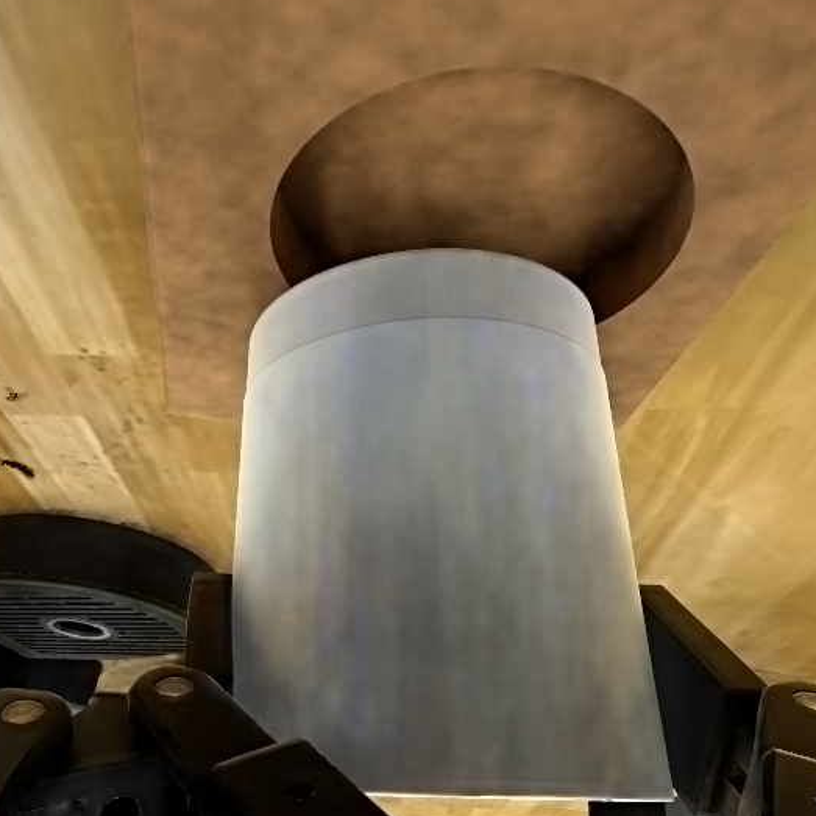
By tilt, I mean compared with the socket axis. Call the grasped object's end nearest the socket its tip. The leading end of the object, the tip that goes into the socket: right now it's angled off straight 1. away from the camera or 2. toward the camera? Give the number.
2
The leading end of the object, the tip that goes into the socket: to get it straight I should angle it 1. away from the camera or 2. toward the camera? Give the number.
1
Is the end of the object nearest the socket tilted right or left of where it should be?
left
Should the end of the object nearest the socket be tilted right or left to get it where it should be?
right
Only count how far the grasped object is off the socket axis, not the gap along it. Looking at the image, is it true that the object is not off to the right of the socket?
Yes
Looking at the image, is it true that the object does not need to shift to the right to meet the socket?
No
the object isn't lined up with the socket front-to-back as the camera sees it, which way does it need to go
forward, toward the camera
